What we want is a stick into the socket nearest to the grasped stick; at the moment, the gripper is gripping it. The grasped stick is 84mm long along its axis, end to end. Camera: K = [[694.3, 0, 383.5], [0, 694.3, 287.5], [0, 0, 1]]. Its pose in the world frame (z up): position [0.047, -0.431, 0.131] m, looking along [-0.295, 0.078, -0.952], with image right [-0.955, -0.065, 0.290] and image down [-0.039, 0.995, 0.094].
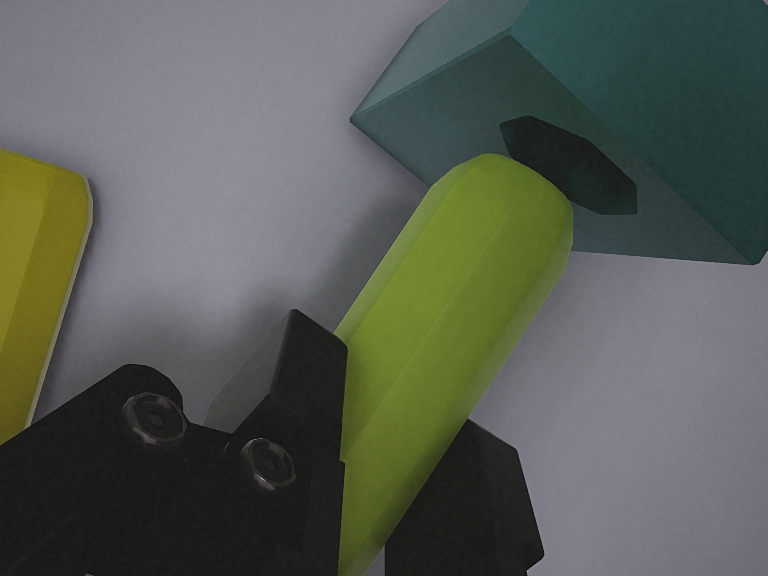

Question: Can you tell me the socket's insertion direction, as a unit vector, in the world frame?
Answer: [-0.54, -0.84, 0.00]
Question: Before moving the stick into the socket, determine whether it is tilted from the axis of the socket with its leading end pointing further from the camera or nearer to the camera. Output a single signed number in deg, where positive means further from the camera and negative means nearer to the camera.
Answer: -4
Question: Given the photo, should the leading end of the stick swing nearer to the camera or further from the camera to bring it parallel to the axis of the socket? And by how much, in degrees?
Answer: further, 4 degrees
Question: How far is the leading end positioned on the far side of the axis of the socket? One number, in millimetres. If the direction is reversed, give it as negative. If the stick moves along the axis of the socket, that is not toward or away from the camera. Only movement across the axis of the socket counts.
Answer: -0.3
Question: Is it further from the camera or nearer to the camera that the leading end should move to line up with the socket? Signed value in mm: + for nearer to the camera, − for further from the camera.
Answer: -0.3
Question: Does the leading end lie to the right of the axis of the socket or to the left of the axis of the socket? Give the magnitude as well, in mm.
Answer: left, 3.1 mm
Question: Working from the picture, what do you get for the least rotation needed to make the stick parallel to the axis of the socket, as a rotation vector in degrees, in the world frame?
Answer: [3, -2, -3]
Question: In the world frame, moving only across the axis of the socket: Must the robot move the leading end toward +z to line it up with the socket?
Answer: yes
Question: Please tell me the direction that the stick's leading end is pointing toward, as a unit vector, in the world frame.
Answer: [-0.50, -0.86, 0.06]
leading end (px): (526, 183)
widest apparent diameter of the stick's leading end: 121 px
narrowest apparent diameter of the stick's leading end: 32 px
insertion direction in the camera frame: [0.57, -0.81, 0.09]
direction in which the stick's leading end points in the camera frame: [0.55, -0.83, 0.03]
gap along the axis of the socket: 4.6 mm
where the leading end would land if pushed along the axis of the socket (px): (546, 154)
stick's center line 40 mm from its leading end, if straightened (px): (346, 443)
